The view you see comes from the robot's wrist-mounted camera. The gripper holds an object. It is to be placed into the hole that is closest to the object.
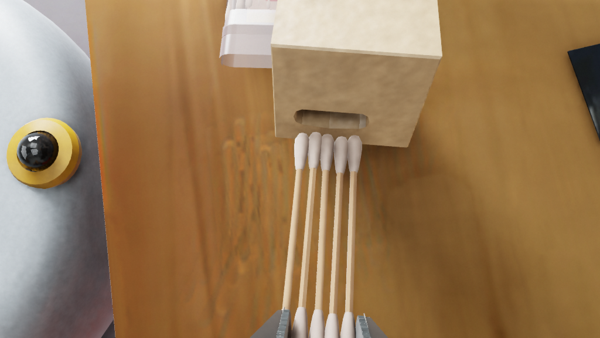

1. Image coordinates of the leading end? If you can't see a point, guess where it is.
(329, 134)
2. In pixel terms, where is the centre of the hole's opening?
(331, 120)
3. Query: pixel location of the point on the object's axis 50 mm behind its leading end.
(319, 288)
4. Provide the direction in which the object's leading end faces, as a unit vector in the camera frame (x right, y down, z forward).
[0.08, -0.86, 0.50]
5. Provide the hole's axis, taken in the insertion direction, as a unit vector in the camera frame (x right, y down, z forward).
[0.08, -0.86, 0.51]
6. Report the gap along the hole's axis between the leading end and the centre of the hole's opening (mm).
7.2 mm
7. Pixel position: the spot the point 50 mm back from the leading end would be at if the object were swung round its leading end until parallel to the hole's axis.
(319, 288)
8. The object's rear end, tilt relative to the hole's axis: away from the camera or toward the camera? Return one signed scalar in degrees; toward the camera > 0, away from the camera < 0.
0
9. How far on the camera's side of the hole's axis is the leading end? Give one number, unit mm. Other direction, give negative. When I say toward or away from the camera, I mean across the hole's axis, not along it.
2.3
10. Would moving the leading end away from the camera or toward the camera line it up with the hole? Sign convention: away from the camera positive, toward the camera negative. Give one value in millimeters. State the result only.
2.3
